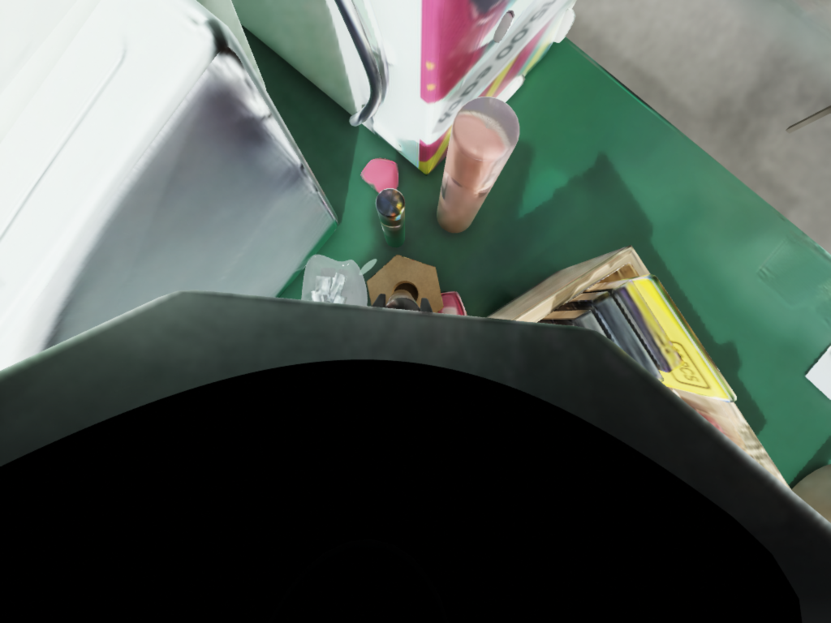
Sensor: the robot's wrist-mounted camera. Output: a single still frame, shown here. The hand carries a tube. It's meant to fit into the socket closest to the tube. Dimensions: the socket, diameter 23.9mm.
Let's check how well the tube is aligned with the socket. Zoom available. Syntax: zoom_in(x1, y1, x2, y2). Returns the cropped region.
zoom_in(360, 240, 460, 340)
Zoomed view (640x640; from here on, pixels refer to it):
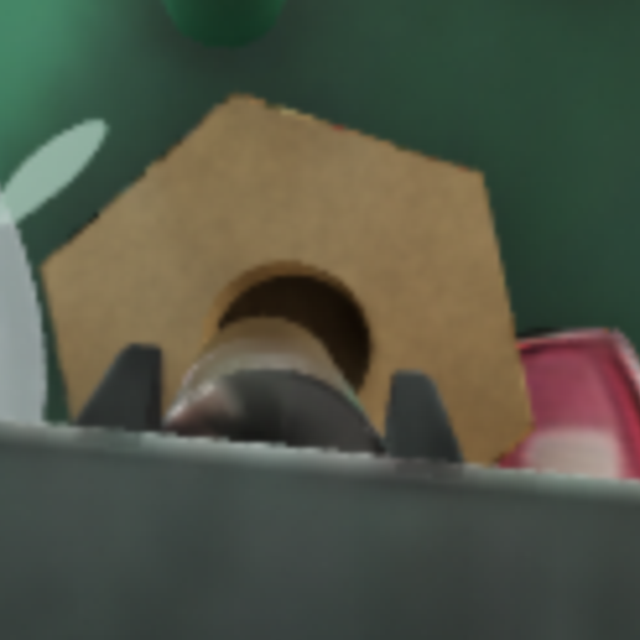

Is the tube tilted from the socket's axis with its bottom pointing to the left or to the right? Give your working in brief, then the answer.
Bottom at (263, 391)
50 mm back along its center line: (265, 430)
If it were straight, that would be at (228, 369)
The difference has a component of 36.5 px to the right
At about 9.56 px/mm, that's 36.5 / 9.56 = 3.8 mm
Its back end leans asin(3.8 / 50) = 4° that way, so its bottom points to the left
Answer: left

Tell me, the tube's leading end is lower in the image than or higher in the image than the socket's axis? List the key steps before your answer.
Bottom at (263, 391), socket at (285, 347)
Gap along the axis ≈ 14.0 mm
Pushed straight in, it lands at (271, 396)
Its miss has a component of 49.1 px toward the bottom of the picture
Scale that way ≈ 7.17 px/mm
Offset = 49.1 / 7.17 = 6.8 mm
Answer: lower

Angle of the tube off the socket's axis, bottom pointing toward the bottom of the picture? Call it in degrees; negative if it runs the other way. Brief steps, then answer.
Bottom at (263, 391)
50 mm back along its center line: (265, 430)
If it were straight, that would be at (228, 369)
The difference has a component of 61.3 px toward the bottom of the picture
At about 9.57 px/mm, that's 61.3 / 9.57 = 6.4 mm
Its back end leans asin(6.4 / 50) = 7° that way, so its bottom points toward the top of the picture
Answer: -7
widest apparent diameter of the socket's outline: 173 px
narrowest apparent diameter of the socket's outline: 170 px
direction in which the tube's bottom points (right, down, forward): [-0.05, -0.12, 0.99]
